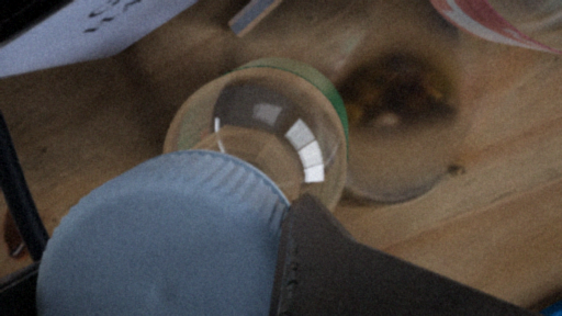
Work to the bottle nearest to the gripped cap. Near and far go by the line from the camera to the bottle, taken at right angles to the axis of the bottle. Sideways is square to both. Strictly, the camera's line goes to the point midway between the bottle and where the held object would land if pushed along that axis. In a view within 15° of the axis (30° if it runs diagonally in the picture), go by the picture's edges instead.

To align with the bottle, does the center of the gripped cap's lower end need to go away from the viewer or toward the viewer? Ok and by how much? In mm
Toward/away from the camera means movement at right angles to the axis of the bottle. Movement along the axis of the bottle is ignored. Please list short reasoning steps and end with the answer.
Leading end at (198, 252), bottle at (220, 215)
Gap along the axis ≈ 18.0 mm
Pushed straight on, it lands at (221, 216)
Its miss has a component of 0.0 px away from the viewer
Scale that way ≈ 5.26 px/mm
Offset = 0.0 / 5.26 = 0.0 mm
=> 0.0 mm
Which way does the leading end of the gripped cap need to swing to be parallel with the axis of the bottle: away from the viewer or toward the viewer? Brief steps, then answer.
Leading end at (198, 252)
20 mm back along its center line: (167, 298)
If it were straight, that would be at (162, 312)
The difference has a component of 15.1 px toward the viewer
At about 7.46 px/mm, that's 15.1 / 7.46 = 2.0 mm
Its back end leans asin(2.0 / 20) = 6° that way, so its leading end points away from the viewer
=> toward
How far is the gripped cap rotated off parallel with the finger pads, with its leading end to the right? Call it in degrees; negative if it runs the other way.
-1
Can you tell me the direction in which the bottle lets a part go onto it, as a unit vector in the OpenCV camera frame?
[0.10, -0.22, 0.97]
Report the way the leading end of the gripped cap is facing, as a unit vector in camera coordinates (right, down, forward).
[0.06, -0.12, 0.99]
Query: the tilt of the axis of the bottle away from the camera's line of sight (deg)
21°
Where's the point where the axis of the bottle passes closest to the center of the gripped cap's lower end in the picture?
(198, 252)
